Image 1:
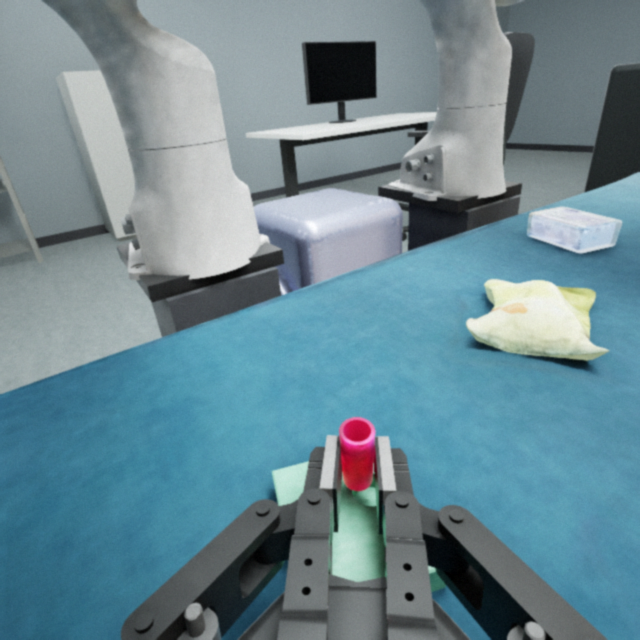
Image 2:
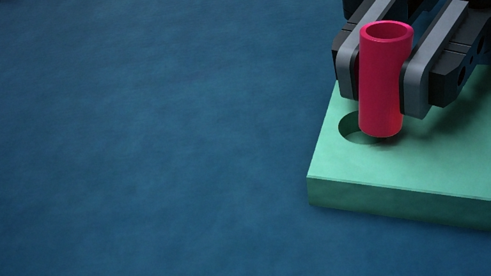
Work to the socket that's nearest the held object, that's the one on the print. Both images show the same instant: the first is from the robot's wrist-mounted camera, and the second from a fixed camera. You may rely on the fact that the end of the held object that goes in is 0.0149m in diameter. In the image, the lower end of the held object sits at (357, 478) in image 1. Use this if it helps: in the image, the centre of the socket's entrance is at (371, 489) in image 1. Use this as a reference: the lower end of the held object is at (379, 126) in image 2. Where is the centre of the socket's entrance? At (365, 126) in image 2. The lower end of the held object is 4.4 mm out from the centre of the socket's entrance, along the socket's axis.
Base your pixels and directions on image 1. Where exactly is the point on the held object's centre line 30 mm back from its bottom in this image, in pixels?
(357, 438)
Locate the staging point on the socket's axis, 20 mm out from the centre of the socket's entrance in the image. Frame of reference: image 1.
(370, 459)
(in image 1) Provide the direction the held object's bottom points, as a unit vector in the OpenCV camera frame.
[0.06, 0.82, 0.57]
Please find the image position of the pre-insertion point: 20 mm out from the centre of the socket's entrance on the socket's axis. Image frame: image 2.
(366, 81)
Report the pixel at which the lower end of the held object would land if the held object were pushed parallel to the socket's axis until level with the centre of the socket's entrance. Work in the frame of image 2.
(379, 136)
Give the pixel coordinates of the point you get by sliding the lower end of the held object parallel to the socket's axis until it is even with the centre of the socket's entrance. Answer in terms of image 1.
(358, 485)
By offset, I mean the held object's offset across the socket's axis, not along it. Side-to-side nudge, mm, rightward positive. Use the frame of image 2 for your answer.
-5.0 mm
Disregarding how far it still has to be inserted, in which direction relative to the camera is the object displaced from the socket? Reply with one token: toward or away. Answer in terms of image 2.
toward
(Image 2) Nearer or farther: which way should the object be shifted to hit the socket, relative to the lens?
Farther
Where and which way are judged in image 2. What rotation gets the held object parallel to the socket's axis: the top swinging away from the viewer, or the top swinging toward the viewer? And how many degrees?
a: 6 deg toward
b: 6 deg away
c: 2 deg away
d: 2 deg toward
a
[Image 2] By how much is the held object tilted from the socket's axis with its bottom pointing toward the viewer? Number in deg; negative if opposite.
6
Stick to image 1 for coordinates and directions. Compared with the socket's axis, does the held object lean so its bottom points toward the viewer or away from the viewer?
Away
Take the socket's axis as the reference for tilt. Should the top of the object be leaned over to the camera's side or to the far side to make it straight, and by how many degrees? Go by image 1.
To the far side, 6 degrees.
